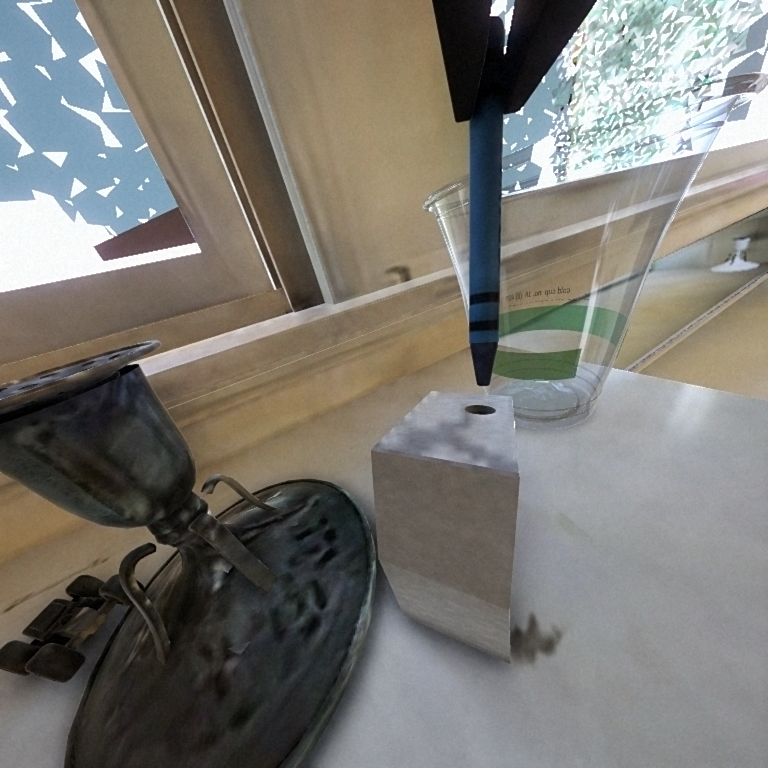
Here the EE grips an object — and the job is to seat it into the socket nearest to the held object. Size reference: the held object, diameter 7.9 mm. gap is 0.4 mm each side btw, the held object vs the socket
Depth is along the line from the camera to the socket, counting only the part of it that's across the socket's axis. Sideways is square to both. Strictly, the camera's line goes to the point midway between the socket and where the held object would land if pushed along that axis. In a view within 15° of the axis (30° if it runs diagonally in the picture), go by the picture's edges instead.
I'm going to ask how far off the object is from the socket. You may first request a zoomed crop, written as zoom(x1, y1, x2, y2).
zoom(390, 270, 570, 450)
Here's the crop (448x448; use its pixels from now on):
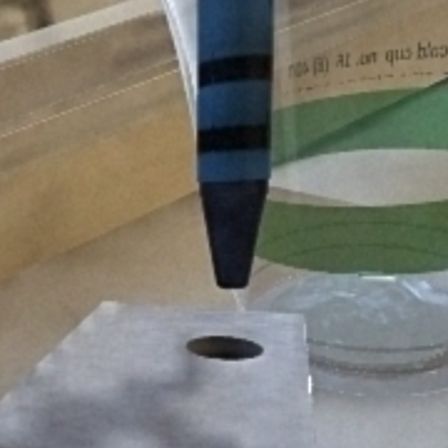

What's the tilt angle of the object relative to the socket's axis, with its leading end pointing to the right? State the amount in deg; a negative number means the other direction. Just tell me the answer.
1

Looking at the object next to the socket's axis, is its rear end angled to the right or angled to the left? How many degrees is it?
1° left

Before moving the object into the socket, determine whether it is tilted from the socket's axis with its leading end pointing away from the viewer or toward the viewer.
Toward

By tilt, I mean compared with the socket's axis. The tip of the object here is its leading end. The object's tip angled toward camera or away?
toward

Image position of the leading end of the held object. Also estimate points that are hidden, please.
[232, 287]

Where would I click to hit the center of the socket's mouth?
[223, 347]

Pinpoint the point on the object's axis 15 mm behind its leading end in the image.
[233, 158]

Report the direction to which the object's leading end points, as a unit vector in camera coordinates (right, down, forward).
[0.05, 0.99, 0.15]

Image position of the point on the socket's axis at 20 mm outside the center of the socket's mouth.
[230, 178]

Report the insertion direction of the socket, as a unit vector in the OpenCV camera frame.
[0.05, 0.97, 0.22]

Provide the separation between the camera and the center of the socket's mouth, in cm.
7.9 cm

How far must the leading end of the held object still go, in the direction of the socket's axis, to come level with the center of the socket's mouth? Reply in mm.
7 mm

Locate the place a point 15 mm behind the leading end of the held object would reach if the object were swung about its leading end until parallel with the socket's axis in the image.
[237, 158]

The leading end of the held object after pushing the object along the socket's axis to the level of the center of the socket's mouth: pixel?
[229, 345]

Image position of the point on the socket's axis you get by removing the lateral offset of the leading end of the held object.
[225, 289]
